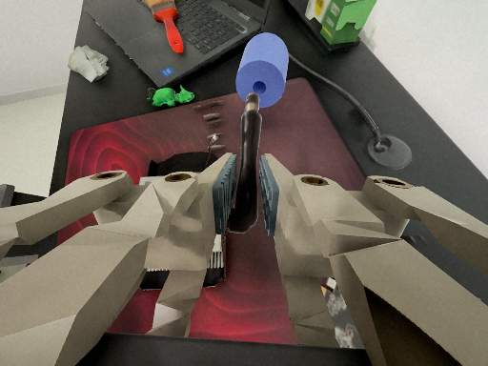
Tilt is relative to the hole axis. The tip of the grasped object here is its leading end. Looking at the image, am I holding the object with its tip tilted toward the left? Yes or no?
Yes
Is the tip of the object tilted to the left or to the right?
The tip is tilted to the left.
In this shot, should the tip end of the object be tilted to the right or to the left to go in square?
It should be tilted to the right.
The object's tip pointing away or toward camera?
away
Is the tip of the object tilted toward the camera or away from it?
away
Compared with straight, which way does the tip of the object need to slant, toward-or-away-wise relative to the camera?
Toward the camera
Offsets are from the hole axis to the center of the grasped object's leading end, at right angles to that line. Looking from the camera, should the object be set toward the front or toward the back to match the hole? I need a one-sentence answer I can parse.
It should be set toward the back.
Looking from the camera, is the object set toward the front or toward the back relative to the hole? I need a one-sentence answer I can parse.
It is set toward the front.
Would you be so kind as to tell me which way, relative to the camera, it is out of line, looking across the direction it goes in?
Toward the camera
